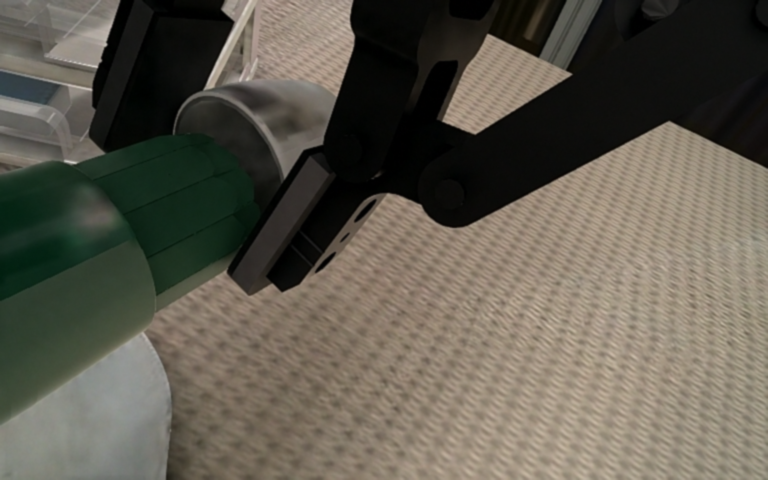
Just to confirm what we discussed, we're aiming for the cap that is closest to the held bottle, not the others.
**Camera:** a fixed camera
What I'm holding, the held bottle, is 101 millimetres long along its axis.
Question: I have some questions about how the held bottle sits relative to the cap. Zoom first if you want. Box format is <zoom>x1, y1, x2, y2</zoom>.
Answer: <zoom>0, 0, 470, 470</zoom>
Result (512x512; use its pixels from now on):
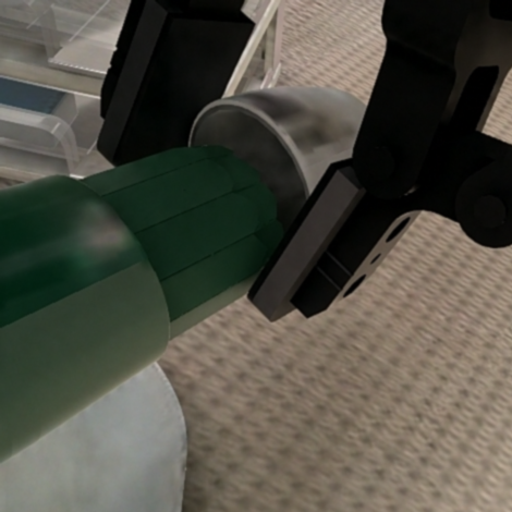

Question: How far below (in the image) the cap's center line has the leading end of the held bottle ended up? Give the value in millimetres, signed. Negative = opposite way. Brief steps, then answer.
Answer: Leading end at (234, 211), cap at (248, 189)
Gap along the axis ≈ 3.5 mm
Pushed straight in, it lands at (246, 205)
Its miss has a component of 14.0 px toward the bottom of the picture
Scale that way ≈ 4.68 px/mm
Offset = 14.0 / 4.68 = 3.0 mm
So: 3.0

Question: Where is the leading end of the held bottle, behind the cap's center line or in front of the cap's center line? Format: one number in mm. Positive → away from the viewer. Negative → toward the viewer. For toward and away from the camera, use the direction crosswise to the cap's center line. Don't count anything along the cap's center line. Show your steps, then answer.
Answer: Leading end at (234, 211), cap at (248, 189)
Gap along the axis ≈ 3.5 mm
Pushed straight in, it lands at (246, 205)
Its miss has a component of 9.1 px away from the viewer
Scale that way ≈ 2.8 px/mm
Offset = 9.1 / 2.8 = 3.2 mm
So: 3.2

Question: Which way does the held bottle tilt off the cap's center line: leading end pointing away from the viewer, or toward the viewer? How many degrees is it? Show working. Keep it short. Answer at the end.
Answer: Leading end at (234, 211)
30 mm back along its center line: (107, 270)
If it were straight, that would be at (107, 270)
The difference has a component of 0.0 px away from the viewer
At about 2.46 px/mm, that's 0.0 / 2.46 = 0.0 mm
Its rear end leans asin(0.0 / 30) = 0° that way
So: 0 degrees
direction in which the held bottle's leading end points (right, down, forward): [0.54, -0.41, 0.73]
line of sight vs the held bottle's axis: 55 degrees
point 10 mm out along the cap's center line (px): (211, 205)
